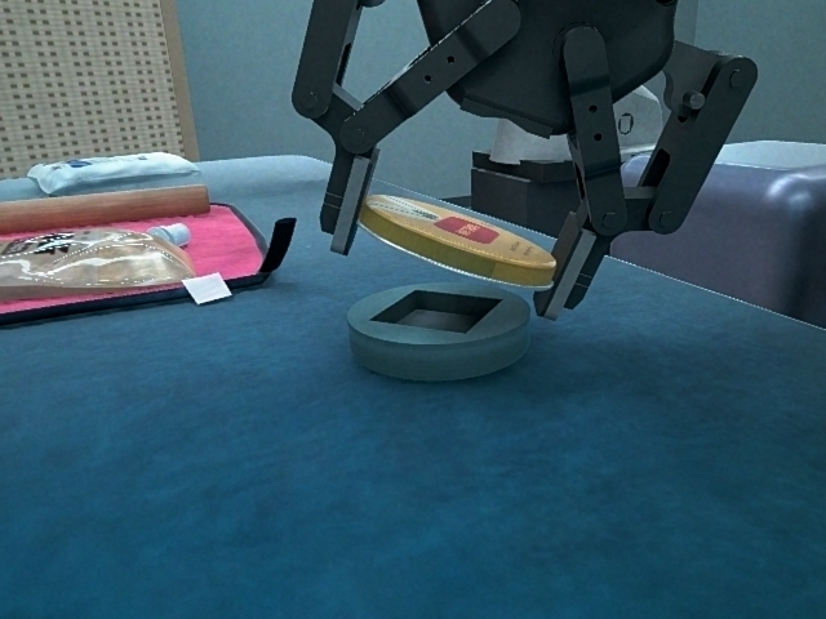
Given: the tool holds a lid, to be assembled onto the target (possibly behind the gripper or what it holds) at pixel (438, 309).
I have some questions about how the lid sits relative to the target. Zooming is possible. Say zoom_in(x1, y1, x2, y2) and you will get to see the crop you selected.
zoom_in(250, 80, 670, 500)
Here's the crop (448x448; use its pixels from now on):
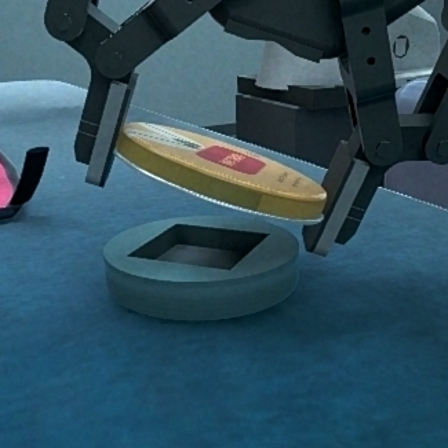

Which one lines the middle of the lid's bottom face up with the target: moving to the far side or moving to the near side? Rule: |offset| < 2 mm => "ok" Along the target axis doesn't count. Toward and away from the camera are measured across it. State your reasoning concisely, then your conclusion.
Lower end at (217, 181), target at (200, 244)
Gap along the axis ≈ 26.8 mm
Pushed straight on, it lands at (219, 252)
Its miss has a component of 8.4 px to the near side
Scale that way ≈ 0.91 px/mm
Offset = 8.4 / 0.91 = 9.2 mm
=> Far side

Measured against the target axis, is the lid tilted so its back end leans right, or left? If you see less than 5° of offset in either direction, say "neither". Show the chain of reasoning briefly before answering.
Lower end at (217, 181)
10 mm back along its center line: (226, 154)
If it were straight, that would be at (216, 153)
The difference has a component of 10.1 px right
At about 2.87 px/mm, that's 10.1 / 2.87 = 3.5 mm
Its back end leans asin(3.5 / 10) = 20° that way, so its lower end points left
=> Right

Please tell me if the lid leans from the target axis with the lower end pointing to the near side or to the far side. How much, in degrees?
Near side, 3°

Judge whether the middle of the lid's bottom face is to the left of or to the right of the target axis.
Right

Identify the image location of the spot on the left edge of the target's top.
(103, 247)

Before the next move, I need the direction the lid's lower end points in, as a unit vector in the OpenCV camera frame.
[-0.31, 0.91, 0.29]

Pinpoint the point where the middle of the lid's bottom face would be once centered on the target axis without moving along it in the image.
(197, 175)
